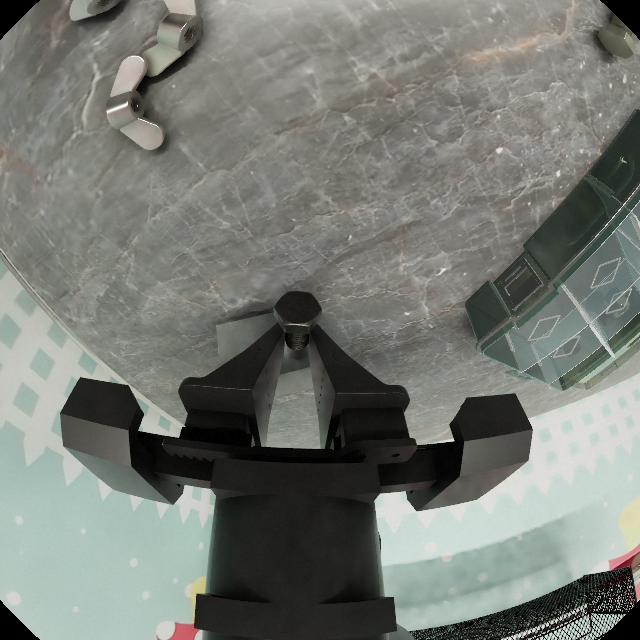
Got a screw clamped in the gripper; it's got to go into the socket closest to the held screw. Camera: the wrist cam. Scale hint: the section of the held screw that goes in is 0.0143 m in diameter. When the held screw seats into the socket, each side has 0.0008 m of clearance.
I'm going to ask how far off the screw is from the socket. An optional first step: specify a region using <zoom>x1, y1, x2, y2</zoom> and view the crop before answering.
<zoom>190, 260, 340, 410</zoom>
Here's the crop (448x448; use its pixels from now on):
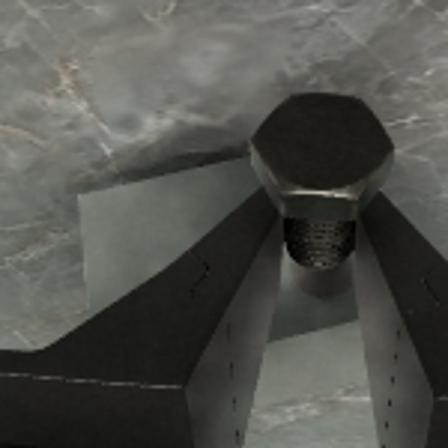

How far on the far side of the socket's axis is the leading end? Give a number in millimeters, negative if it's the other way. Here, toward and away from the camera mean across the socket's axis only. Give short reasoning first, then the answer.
Leading end at (319, 244), socket at (325, 268)
Gap along the axis ≈ 18.8 mm
Pushed straight in, it lands at (325, 297)
Its miss has a component of 28.8 px closer to the camera
Scale that way ≈ 3.67 px/mm
Offset = 28.8 / 3.67 = 7.8 mm
Answer: -7.8

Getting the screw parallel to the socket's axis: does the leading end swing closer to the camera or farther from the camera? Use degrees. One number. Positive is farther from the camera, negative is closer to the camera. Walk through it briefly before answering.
If it were straight, the screw would be seen about 39° from end-on
It's seen about 31° from end-on
Its tail end leans 39 - 31 = 8° closer to the camera, so its leading end points farther from the camera
Answer: -8

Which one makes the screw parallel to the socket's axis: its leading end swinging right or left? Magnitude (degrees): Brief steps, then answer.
Leading end at (319, 244)
30 mm back along its center line: (322, 153)
If it were straight, that would be at (308, 137)
The difference has a component of 12.8 px right
At about 5.75 px/mm, that's 12.8 / 5.75 = 2.2 mm
Its tail end leans asin(2.2 / 30) = 4° that way, so its leading end points left
Answer: 4 degrees right
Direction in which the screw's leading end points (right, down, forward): [-0.08, 0.58, 0.81]
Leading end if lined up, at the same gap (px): (319, 214)
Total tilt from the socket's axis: 9 degrees
